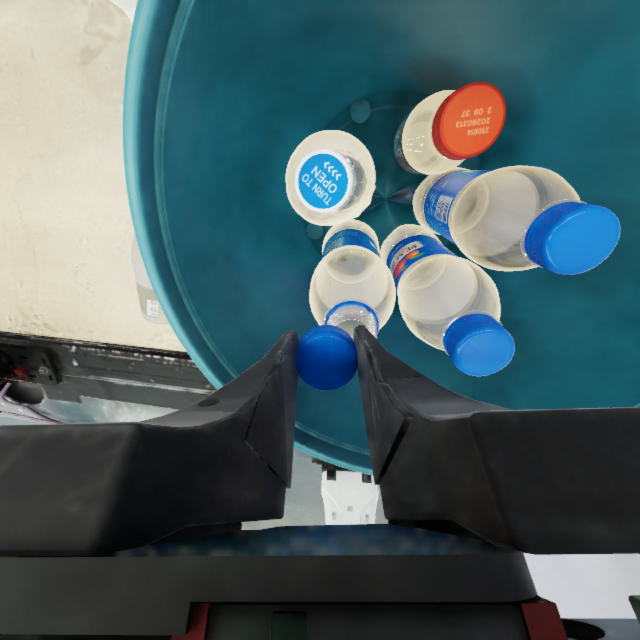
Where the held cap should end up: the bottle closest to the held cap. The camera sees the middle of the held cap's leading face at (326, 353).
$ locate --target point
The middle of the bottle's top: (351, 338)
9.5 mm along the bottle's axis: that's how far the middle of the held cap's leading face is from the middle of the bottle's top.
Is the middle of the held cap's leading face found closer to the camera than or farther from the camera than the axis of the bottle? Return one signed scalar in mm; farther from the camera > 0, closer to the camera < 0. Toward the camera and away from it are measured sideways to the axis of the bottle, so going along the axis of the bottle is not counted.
4.2

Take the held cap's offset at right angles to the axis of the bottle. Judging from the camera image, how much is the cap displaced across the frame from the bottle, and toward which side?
12.4 mm toward the left

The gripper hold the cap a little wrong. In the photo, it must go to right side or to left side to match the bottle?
Right side

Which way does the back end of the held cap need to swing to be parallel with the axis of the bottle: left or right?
left

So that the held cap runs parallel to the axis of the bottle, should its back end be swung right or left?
left

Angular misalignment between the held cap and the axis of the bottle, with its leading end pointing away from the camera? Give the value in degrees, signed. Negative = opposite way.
14

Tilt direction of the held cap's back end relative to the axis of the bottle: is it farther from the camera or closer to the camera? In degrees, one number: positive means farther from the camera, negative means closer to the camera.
-14

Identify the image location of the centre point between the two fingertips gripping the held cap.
(324, 324)

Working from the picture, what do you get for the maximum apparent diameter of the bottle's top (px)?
47 px

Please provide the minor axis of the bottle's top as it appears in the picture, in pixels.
40 px

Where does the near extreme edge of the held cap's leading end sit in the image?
(327, 324)

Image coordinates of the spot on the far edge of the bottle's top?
(349, 358)

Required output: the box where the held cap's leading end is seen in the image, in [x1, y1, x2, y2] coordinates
[296, 324, 356, 381]

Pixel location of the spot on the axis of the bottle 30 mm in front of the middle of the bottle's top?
(351, 373)

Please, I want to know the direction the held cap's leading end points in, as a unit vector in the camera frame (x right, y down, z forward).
[0.02, -0.22, 0.98]

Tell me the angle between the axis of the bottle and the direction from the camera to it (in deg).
30°

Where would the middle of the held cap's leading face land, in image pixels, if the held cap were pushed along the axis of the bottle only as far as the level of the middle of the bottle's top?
(327, 343)
